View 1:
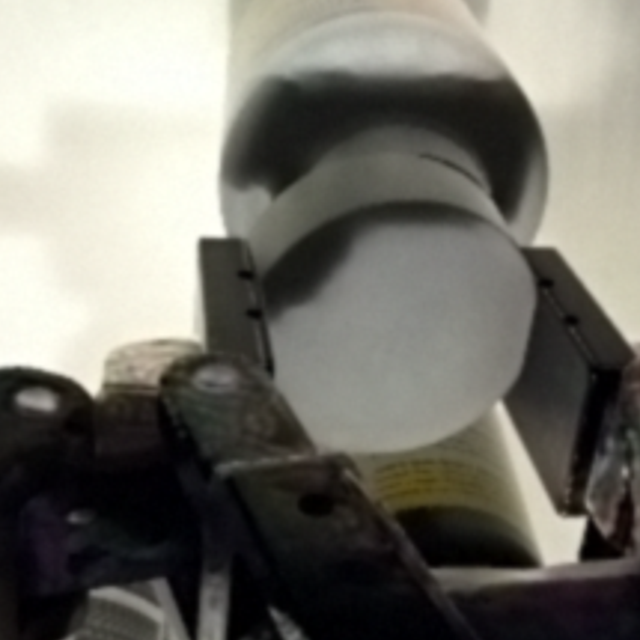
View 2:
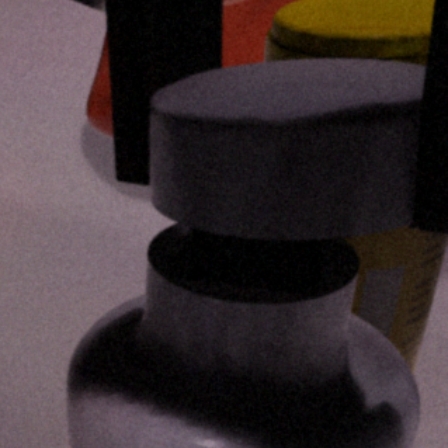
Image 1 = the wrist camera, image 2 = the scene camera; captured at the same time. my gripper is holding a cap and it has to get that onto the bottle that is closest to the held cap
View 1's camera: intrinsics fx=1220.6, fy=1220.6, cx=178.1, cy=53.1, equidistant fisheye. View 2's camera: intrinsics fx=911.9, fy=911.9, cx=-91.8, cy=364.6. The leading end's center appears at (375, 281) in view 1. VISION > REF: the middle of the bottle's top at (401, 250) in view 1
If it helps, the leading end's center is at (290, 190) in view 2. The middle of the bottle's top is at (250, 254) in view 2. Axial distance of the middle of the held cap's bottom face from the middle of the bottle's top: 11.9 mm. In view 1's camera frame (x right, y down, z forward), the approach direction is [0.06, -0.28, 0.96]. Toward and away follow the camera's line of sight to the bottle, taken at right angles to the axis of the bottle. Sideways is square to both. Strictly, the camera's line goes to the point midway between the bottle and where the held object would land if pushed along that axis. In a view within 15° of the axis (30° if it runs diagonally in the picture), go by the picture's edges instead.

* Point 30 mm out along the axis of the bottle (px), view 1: (426, 351)
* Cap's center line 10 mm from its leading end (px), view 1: (388, 318)
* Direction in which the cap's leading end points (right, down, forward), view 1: [-0.03, -0.33, 0.94]
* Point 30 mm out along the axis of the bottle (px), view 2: (275, 57)
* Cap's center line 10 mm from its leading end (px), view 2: (295, 120)
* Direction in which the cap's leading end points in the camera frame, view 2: [0.12, 0.88, 0.46]
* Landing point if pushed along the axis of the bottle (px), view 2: (279, 264)
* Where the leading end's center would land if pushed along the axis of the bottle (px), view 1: (368, 244)
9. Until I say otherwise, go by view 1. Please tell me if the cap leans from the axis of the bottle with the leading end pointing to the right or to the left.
Left
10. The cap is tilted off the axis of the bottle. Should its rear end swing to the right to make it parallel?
No
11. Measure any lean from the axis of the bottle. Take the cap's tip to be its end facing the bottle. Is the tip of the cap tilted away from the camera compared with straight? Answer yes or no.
no
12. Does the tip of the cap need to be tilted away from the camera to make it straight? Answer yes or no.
yes
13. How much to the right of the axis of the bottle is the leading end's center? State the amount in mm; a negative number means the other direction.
-5
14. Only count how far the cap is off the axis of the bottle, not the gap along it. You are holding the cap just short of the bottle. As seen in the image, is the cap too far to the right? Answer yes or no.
No
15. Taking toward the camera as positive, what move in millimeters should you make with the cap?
-2 mm
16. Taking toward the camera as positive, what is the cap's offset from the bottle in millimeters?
2 mm
